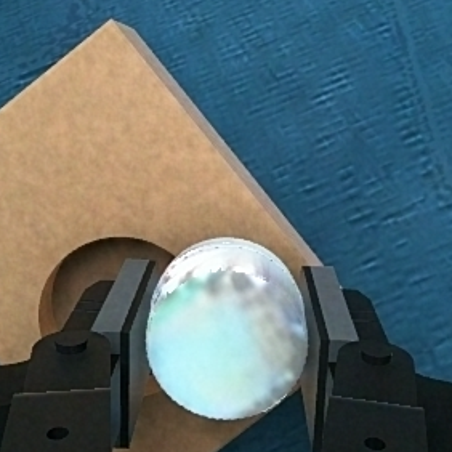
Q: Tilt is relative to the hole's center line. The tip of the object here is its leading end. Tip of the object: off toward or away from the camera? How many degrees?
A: Toward, 2.8°
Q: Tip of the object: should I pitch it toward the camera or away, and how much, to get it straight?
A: Away, 2.8°
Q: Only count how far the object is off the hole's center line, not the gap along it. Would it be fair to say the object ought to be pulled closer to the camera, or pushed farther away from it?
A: pushed
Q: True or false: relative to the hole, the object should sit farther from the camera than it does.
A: True
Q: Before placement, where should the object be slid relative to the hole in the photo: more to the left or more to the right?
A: It should be slid more to the left.
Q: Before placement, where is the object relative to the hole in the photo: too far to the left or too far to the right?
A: It's too far to the right.
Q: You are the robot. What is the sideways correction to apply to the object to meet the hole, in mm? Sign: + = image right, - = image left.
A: -21.9 mm
